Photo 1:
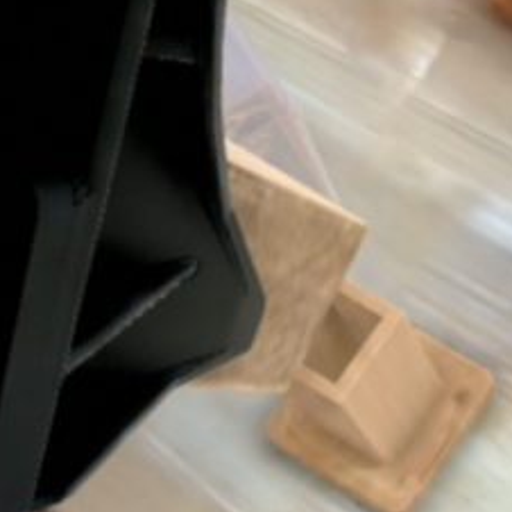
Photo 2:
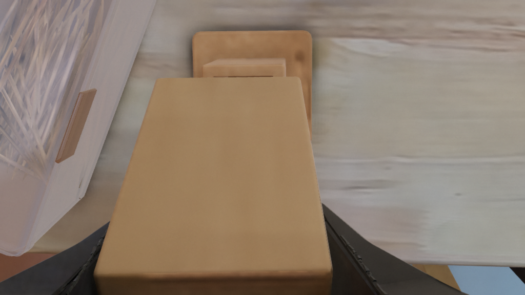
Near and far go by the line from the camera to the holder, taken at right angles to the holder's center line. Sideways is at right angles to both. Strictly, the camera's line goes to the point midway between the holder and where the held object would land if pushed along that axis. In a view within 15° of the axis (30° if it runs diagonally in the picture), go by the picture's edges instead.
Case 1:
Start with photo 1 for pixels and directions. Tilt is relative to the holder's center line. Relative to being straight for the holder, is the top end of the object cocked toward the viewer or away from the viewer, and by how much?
Toward the viewer, 11°

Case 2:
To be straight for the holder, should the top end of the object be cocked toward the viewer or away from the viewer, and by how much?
Away from the viewer, 11°

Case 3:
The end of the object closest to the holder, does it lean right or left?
It leans right.

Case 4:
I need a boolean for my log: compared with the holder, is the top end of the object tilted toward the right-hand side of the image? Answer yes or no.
no

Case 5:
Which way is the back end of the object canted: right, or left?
It's canted left.

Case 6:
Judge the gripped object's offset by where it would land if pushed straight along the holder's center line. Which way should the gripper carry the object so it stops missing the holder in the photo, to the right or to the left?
It should carry it to the right.

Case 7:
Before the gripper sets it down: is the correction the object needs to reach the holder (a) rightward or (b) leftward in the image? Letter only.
a

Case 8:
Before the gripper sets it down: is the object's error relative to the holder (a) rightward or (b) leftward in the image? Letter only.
b

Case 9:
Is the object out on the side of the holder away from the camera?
No

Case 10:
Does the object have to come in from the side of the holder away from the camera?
No

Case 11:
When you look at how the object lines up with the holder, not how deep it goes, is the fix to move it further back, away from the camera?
Yes
